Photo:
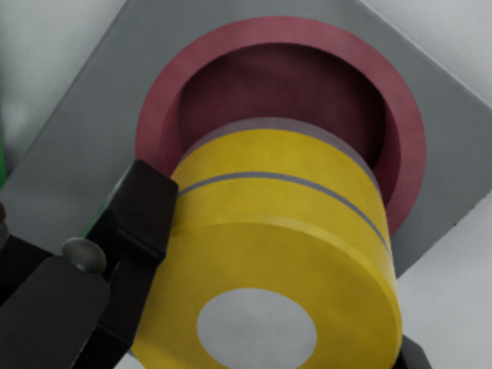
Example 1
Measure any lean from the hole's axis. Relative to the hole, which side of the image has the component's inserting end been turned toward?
Right
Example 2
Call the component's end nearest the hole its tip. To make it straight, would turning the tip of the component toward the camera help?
No
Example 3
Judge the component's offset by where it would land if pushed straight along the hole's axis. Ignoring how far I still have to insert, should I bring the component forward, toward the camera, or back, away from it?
I should bring it forward.
